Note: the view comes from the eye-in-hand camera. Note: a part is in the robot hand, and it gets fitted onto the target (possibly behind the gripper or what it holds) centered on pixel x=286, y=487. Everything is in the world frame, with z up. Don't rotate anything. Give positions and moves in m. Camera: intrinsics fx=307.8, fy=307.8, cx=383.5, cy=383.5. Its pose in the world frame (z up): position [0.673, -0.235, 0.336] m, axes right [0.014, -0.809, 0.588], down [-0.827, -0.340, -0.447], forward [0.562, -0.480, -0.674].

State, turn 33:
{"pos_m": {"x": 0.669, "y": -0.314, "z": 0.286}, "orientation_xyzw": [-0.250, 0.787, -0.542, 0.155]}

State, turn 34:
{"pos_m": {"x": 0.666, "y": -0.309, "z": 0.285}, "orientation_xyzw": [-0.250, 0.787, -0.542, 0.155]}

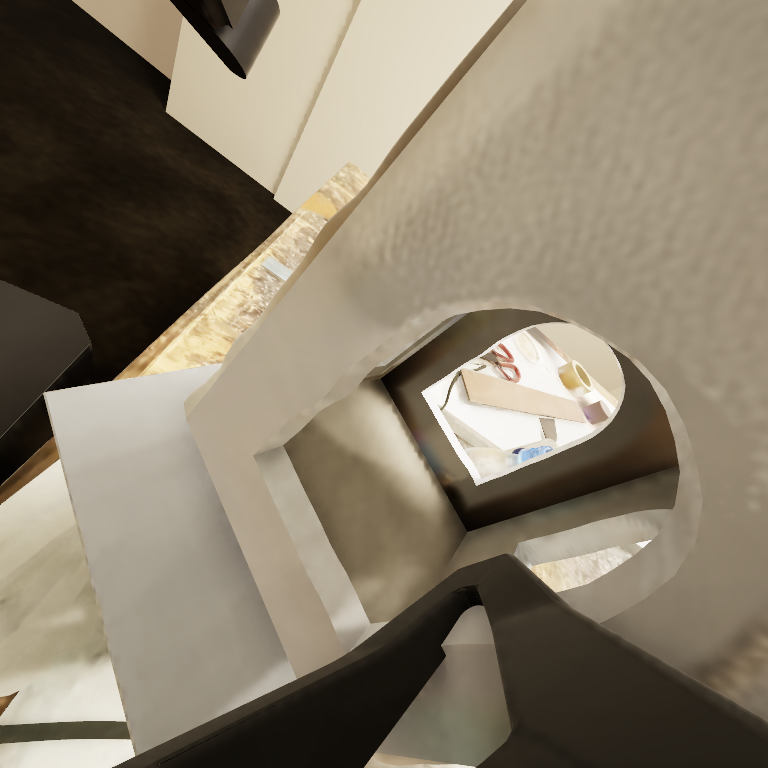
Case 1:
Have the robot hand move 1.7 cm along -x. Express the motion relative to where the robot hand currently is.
{"x": -0.017, "y": 0.000, "z": 0.000}
